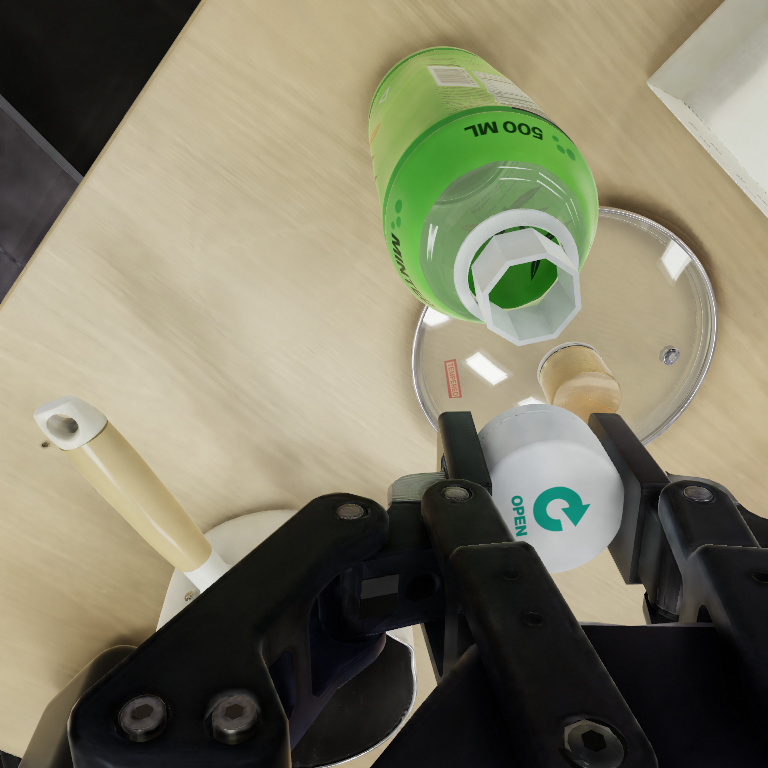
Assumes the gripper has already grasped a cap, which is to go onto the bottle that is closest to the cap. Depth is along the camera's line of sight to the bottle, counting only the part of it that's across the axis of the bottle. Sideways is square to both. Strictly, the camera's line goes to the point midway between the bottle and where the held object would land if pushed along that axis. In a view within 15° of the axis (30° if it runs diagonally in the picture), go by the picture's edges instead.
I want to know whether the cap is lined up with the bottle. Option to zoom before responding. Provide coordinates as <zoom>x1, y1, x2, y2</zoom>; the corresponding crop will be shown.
<zoom>318, 190, 768, 640</zoom>
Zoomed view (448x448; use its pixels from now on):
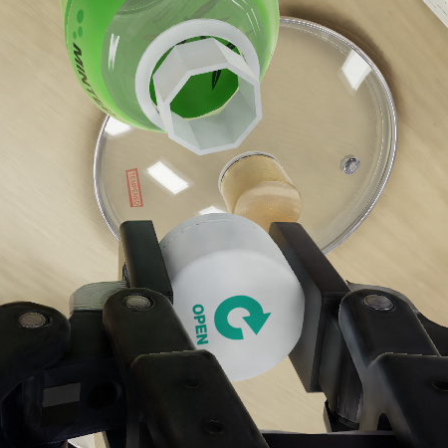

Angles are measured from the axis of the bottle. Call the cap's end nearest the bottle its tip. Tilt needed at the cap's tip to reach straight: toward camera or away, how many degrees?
Toward, 13°

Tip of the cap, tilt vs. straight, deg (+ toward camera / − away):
-13°

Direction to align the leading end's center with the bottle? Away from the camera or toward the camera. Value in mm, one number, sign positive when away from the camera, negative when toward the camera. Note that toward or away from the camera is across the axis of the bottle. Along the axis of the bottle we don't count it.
-22.5

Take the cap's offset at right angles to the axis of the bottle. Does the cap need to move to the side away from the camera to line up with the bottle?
No
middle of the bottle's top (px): [213, 110]
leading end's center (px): [213, 274]
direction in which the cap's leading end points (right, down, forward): [0.01, -0.32, 0.95]
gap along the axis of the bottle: 29.1 mm
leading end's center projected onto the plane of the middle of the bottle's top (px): [188, 205]
